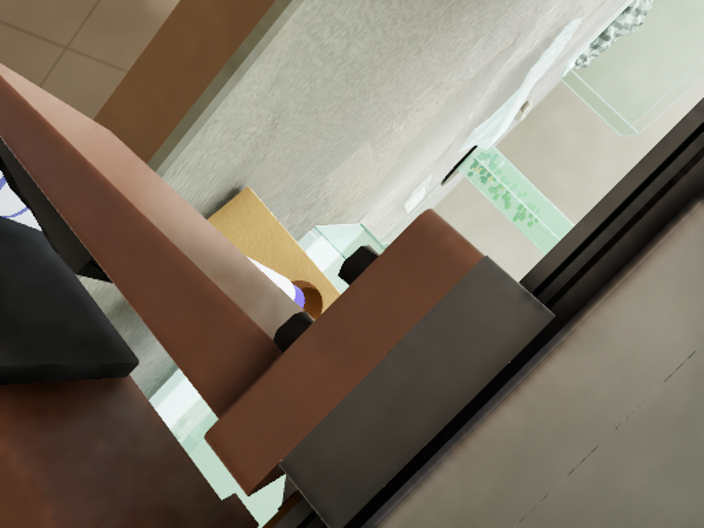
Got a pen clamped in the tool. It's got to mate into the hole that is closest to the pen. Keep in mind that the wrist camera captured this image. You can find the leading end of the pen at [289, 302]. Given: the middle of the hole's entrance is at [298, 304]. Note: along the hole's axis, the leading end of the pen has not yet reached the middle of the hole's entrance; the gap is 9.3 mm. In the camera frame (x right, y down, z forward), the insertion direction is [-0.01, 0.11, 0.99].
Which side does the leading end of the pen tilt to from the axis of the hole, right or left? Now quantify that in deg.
Can't tell exactly from this view: probably between 27° left and 54° right. I'd look again from closer, or from another side.
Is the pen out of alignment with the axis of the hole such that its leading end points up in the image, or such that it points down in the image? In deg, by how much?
Unclear from this view: probably between 28° up and 54° down. A closer look or another angle would help.
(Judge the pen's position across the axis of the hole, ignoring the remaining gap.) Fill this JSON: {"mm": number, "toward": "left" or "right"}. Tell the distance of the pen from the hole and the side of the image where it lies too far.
{"mm": 2, "toward": "left"}
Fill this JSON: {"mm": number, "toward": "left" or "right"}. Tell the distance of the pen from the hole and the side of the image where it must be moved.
{"mm": 2, "toward": "right"}
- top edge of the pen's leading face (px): [291, 285]
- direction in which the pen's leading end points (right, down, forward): [0.36, 0.29, 0.88]
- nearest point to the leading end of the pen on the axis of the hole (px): [295, 303]
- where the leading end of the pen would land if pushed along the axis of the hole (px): [292, 303]
